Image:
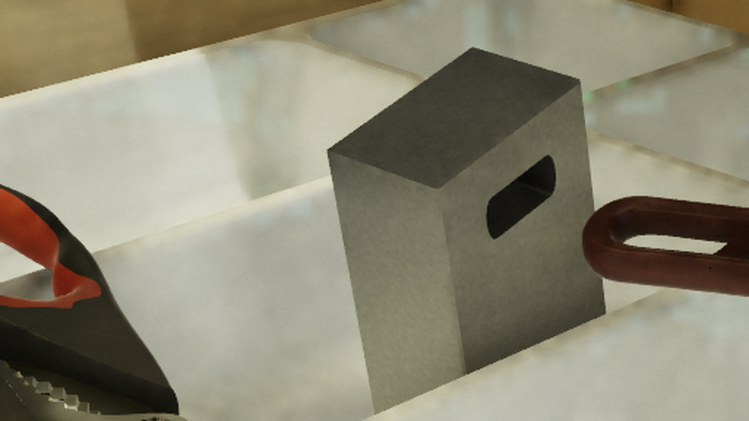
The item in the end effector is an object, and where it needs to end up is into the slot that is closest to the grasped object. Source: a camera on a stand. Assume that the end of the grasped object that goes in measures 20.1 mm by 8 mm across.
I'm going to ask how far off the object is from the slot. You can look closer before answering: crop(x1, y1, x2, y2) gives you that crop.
crop(349, 0, 749, 400)
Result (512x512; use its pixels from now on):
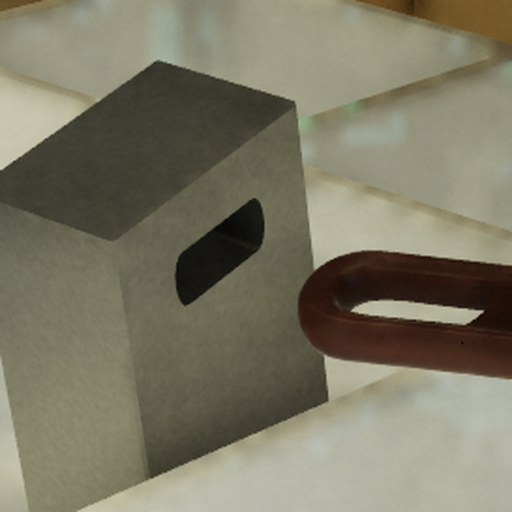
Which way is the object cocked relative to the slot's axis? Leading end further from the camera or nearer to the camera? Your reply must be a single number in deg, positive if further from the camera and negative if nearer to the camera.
-7
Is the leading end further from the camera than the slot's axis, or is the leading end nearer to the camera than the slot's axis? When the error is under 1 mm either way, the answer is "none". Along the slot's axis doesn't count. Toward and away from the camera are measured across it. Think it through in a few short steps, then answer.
Leading end at [303, 297], slot at [220, 251]
Gap along the axis ≈ 14.2 mm
Pushed straight in, it lands at [230, 271]
Its miss has a component of 15.7 px further from the camera
Scale that way ≈ 3.71 px/mm
Offset = 15.7 / 3.71 = 4.2 mm
Answer: further
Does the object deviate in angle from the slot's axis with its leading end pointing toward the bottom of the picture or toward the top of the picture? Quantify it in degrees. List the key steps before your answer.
Leading end at [303, 297]
30 mm back along its center line: [489, 322]
If it were straight, that would be at [469, 355]
The difference has a component of 38.5 px toward the top of the picture
At about 6.89 px/mm, that's 38.5 / 6.89 = 5.6 mm
Its back end leans asin(5.6 / 30) = 11° that way, so its leading end points toward the bottom of the picture
Answer: 11 deg down
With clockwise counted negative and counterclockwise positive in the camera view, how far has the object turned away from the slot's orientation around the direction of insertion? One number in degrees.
+5°
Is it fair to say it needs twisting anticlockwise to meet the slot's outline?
No
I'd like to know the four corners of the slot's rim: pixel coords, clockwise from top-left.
[171, 260], [260, 191], [267, 243], [179, 312]
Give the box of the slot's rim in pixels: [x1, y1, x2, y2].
[171, 191, 267, 312]
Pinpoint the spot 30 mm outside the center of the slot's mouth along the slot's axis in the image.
[380, 307]
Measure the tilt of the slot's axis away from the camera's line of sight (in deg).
55
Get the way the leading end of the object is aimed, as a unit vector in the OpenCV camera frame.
[-0.85, -0.11, 0.51]
